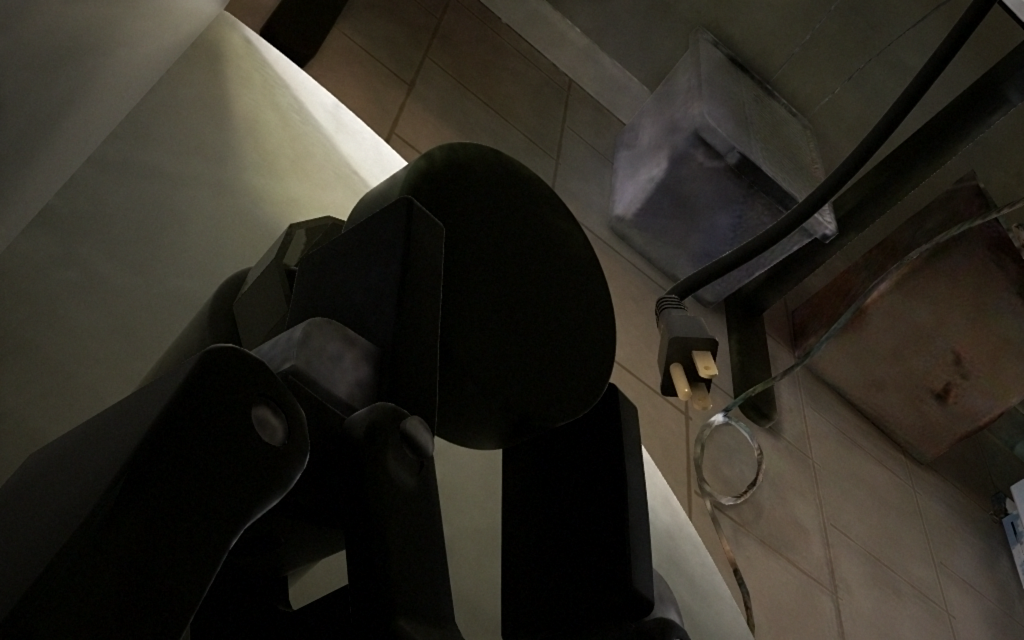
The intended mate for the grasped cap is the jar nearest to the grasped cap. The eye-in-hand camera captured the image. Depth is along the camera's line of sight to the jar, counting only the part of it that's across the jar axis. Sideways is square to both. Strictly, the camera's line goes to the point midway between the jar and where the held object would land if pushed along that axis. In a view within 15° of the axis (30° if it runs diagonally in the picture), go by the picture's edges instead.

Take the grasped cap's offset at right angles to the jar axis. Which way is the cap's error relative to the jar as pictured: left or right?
Right
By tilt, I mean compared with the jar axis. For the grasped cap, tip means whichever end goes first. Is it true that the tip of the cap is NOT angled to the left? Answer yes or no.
no
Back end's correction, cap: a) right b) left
b
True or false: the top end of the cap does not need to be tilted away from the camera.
False
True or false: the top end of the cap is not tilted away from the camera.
True
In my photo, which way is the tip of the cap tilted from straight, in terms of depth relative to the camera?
Away from the camera
